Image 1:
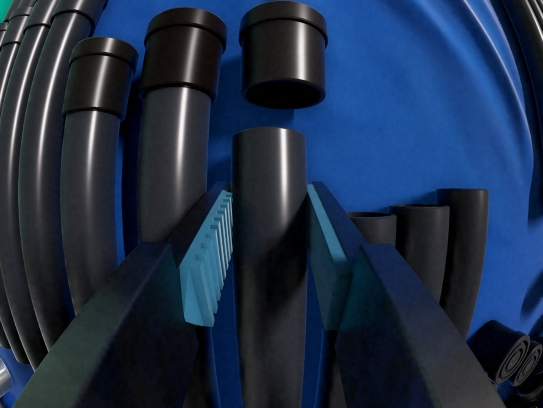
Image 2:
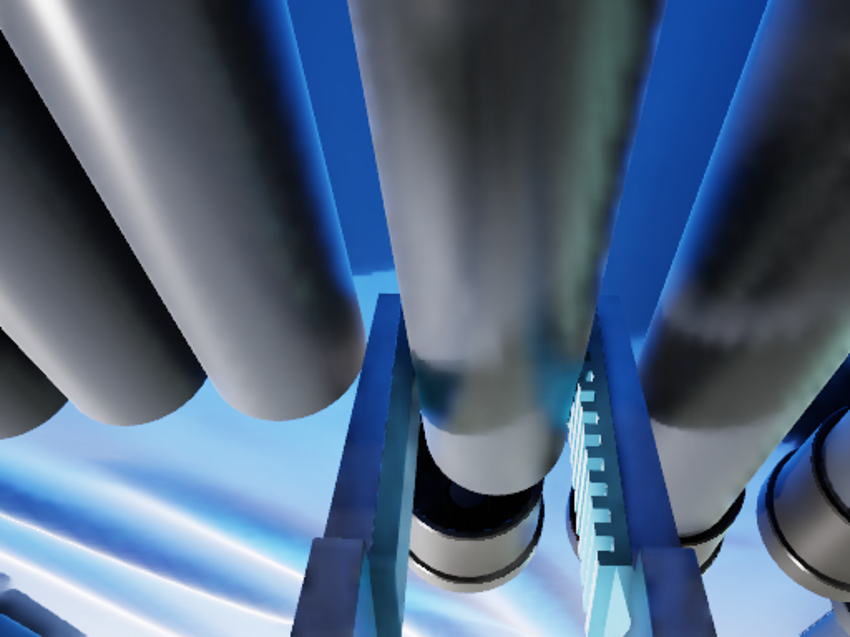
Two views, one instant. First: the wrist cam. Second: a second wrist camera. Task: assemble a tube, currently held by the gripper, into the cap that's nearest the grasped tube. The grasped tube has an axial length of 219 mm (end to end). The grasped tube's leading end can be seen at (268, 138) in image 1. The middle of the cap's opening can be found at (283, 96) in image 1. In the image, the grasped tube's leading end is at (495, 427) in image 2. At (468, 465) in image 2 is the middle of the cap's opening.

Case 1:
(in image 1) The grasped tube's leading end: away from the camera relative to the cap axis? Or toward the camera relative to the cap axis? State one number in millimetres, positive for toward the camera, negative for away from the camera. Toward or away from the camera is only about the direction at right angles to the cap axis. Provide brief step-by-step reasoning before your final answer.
Image 1: leading end at (268, 138), cap at (283, 96)
Image 2: leading end at (495, 427), cap at (468, 465)
Let g be the gap along the axis, d the offset away from image 1's camera, and s the offset to the right in image 1
s ≈ -4.6 mm
In image 1 it looks 14.0 mm out along the axis: 0.93 g + 0.37 d + 0.01 s = 14.0
In image 2 it looks 7.0 mm out along the axis: 0.37 g + 0.93 d - 0.01 s = 7.0
Solving: g = 14.4 mm, d = 1.7 mm
Final answer: -1.7
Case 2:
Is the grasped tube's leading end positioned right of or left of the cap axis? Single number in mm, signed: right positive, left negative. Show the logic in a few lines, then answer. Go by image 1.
Leading end at (268, 138), cap at (283, 96)
Gap along the axis ≈ 14.4 mm
Pushed straight in, it lands at (269, 98)
Its miss has a component of 13.3 px left
Scale that way ≈ 2.92 px/mm
Offset = 13.3 / 2.92 = 4.6 mm
Final answer: -4.6
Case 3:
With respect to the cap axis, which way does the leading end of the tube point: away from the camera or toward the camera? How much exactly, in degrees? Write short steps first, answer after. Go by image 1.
Leading end at (268, 138)
50 mm back along its center line: (270, 286)
If it were straight, that would be at (266, 283)
The difference has a component of 4.0 px toward the camera
At about 1.09 px/mm, that's 4.0 / 1.09 = 3.7 mm
Its rear end leans asin(3.7 / 50) = 4° that way, so its leading end points away from the camera
Final answer: 4° away
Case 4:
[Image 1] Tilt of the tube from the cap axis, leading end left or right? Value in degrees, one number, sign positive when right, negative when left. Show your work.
Leading end at (268, 138)
50 mm back along its center line: (270, 286)
If it were straight, that would be at (266, 283)
The difference has a component of 4.3 px right
At about 2.9 px/mm, that's 4.3 / 2.9 = 1.5 mm
Its rear end leans asin(1.5 / 50) = 2° that way, so its leading end points left
Final answer: -2
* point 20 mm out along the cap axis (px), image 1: (282, 153)
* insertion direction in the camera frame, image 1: [0.02, -1.00, -0.06]
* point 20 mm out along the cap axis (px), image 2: (469, 422)
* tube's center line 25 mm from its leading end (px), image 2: (496, 371)
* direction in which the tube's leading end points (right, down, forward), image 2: [0.06, 0.45, 0.89]
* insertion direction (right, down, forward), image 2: [0.03, 0.51, 0.86]
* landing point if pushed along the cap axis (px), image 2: (492, 458)
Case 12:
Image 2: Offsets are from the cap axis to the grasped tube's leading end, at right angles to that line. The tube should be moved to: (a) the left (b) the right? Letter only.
a
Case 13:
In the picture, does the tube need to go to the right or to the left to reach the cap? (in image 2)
It needs to go to the left.
